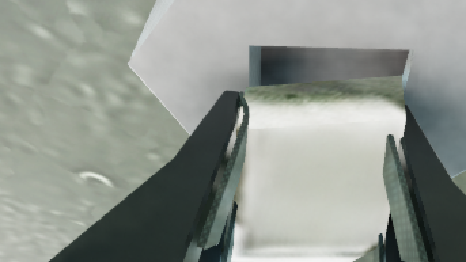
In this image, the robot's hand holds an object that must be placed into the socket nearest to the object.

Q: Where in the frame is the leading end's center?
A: (315, 142)
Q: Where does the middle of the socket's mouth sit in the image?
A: (323, 100)
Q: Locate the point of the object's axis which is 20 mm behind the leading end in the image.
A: (311, 201)
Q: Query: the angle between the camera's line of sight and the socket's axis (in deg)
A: 50 degrees
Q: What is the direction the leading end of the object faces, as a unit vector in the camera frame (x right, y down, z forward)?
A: [0.06, -0.58, 0.81]
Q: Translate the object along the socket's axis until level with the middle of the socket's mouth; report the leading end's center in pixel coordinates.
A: (324, 101)
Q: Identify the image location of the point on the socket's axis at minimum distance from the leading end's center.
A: (314, 142)
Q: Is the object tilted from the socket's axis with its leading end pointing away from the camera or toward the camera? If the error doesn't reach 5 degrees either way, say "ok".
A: away
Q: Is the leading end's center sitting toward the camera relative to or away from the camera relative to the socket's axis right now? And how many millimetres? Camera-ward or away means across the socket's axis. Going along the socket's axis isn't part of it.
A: 0 mm
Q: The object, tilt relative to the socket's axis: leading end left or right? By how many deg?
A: left, 5 degrees
